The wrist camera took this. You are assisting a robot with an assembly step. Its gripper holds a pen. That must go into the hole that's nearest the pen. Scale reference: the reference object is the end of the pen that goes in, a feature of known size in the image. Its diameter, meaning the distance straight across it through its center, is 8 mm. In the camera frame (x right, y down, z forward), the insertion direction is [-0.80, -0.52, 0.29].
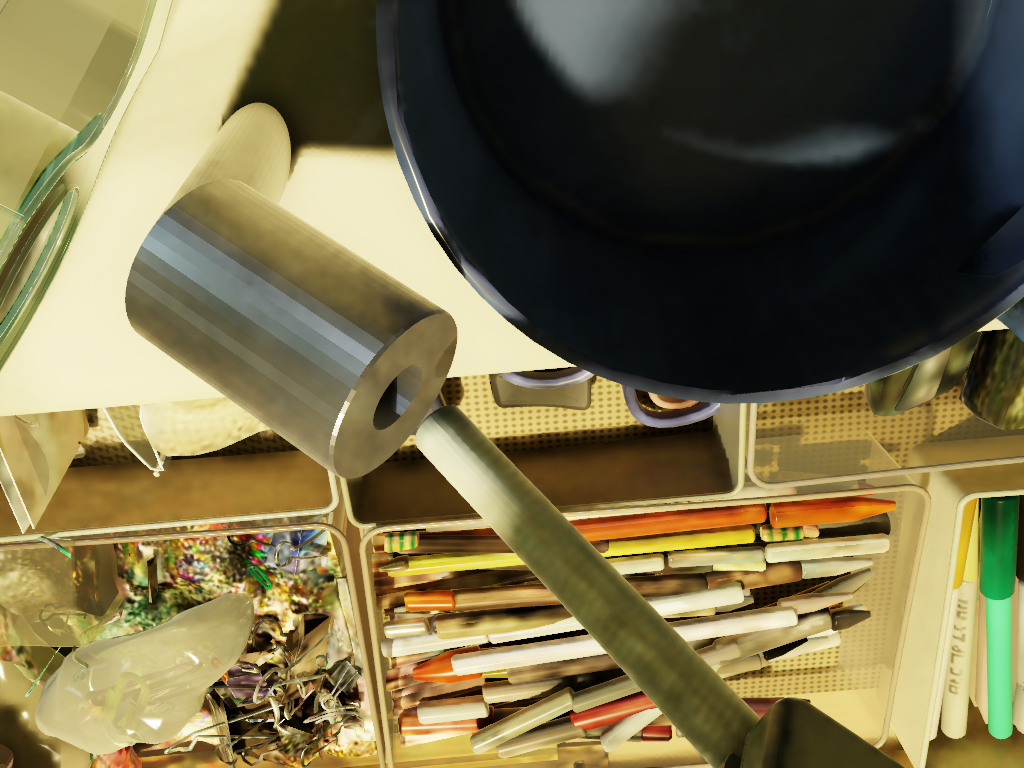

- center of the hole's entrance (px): [398, 397]
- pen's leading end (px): [436, 425]
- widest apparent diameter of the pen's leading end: 57 px
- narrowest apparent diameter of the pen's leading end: 27 px
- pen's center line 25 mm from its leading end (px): [552, 547]
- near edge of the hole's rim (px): [386, 389]
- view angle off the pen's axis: 61.2°
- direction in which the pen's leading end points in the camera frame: [-0.63, -0.62, 0.46]
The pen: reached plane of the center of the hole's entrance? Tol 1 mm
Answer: no
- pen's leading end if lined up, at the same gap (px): [430, 419]
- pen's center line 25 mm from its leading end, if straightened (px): [582, 524]
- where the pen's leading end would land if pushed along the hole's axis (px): [404, 403]
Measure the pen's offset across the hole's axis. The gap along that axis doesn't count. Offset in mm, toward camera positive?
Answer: -3.3 mm
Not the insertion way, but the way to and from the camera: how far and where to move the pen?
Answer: 3.3 mm closer to the camera
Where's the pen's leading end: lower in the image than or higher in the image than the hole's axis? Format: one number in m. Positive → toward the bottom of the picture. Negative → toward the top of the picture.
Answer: 0.0003
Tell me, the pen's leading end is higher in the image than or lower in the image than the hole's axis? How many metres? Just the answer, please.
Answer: lower, 0.0003 m
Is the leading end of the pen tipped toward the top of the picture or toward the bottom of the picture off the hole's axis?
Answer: up
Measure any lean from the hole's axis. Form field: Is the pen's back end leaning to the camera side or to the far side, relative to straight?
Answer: The back end leans 10.3° to the camera side.
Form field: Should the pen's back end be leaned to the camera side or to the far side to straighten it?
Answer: The back end should be leaned 10.3° to the far side.
